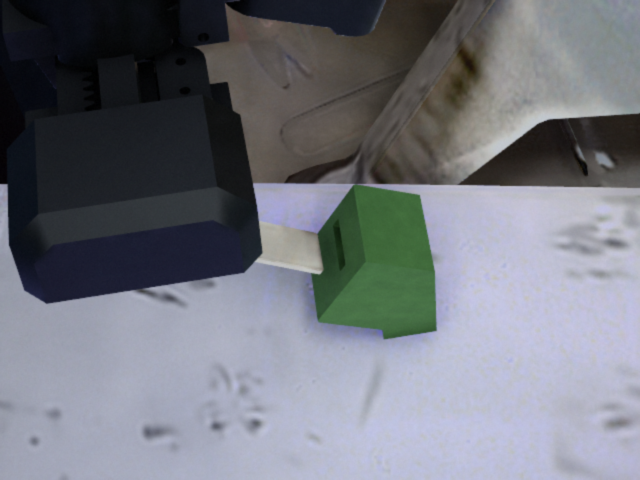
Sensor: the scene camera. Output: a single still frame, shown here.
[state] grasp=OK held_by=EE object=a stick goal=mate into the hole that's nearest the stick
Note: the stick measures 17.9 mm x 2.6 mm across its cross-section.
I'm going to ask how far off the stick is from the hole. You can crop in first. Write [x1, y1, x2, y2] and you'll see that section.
[240, 180, 390, 330]
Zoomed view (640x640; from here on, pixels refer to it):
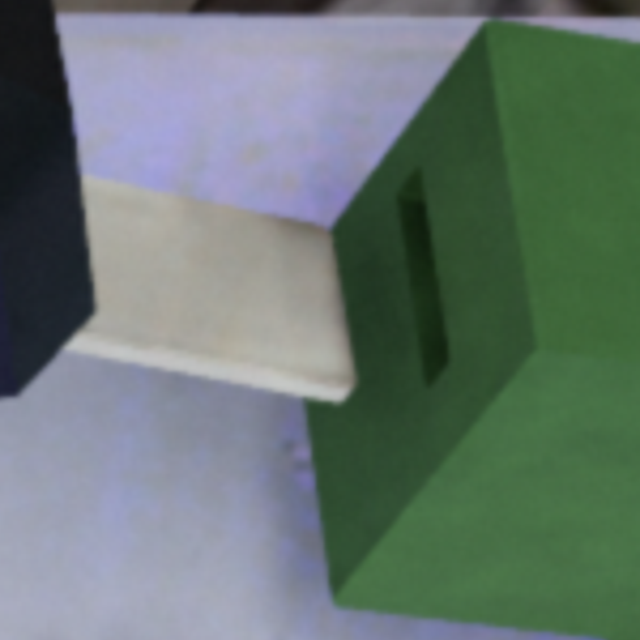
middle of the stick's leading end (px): (340, 315)
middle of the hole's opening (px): (423, 276)
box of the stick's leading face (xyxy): [320, 224, 361, 407]
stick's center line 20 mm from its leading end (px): (126, 271)
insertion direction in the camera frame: [0.91, 0.13, 0.40]
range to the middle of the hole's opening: 48.8 cm
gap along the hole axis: 5.7 mm
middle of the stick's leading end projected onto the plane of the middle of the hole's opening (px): (401, 323)
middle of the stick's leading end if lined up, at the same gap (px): (361, 267)
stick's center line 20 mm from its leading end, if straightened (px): (122, 284)
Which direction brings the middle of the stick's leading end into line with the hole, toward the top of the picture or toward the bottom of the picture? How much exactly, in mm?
up, 4.2 mm
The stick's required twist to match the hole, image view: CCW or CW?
CW
